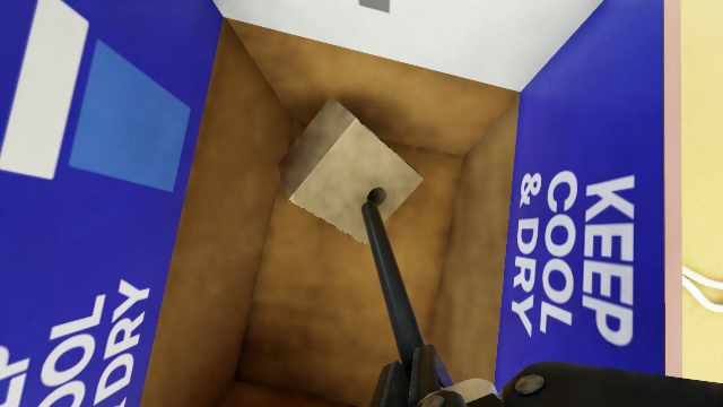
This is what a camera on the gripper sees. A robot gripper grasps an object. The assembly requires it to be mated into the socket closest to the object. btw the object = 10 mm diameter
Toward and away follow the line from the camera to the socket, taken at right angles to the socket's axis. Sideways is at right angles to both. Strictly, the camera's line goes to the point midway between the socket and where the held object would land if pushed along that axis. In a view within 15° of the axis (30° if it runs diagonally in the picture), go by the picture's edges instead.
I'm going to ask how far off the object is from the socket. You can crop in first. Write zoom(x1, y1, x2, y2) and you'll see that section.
zoom(310, 160, 430, 280)
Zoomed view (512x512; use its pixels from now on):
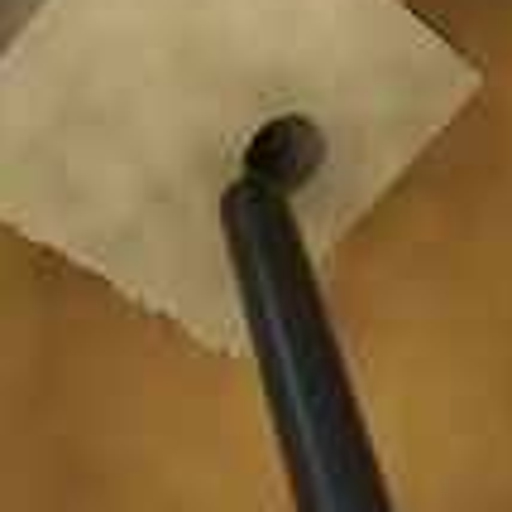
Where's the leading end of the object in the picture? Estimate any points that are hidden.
x=251, y=197
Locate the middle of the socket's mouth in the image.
x=285, y=155
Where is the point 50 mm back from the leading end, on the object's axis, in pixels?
x=332, y=470
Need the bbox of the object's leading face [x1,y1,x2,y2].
[217, 168, 284, 224]
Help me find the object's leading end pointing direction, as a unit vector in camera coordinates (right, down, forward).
[-0.16, -0.57, 0.81]
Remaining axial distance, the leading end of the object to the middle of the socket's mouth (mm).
7.8 mm
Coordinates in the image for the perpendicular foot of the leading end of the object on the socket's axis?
x=306, y=182
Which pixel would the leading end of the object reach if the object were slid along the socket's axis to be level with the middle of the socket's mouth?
x=231, y=169
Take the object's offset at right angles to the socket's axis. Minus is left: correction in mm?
7.1 mm
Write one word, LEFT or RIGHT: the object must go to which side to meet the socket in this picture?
RIGHT
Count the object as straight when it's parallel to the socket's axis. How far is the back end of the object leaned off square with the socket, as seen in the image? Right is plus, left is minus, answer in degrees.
-11°
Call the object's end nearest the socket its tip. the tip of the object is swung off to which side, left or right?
right
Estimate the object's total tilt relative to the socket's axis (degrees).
11°
